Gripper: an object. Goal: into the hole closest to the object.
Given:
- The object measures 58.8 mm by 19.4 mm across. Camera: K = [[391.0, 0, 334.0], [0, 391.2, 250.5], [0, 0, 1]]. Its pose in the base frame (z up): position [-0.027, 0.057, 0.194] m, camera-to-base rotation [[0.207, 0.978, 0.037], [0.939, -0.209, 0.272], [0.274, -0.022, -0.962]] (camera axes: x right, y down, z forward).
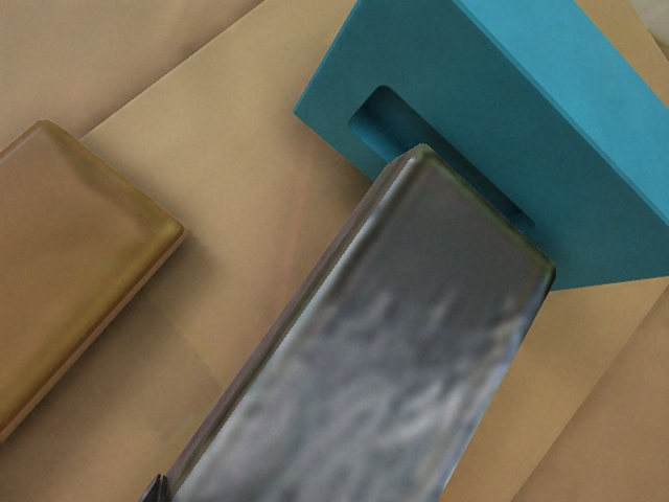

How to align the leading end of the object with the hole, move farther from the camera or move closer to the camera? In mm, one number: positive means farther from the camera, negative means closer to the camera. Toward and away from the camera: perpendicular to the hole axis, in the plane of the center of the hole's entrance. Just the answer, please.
-3.0
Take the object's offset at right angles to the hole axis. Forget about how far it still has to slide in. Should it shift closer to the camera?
Yes
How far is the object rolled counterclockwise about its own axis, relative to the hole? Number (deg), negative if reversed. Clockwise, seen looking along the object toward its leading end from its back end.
-0.5
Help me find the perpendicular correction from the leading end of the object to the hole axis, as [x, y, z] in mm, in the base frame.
[-10.5, -10.3, -3.8]
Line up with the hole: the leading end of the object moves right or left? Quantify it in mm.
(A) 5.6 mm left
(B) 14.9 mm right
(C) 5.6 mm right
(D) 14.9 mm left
D
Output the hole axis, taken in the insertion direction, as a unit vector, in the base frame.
[-0.64, 0.73, -0.24]
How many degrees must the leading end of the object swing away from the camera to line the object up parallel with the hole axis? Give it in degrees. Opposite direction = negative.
9.6
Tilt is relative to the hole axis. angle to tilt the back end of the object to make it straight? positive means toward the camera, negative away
+9.6°
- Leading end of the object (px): [477, 210]
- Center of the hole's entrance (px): [439, 174]
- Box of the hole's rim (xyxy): [344, 80, 540, 245]
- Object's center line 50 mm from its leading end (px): [389, 351]
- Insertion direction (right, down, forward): [0.49, -0.77, 0.41]
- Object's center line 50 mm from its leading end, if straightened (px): [408, 355]
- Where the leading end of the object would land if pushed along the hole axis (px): [481, 200]
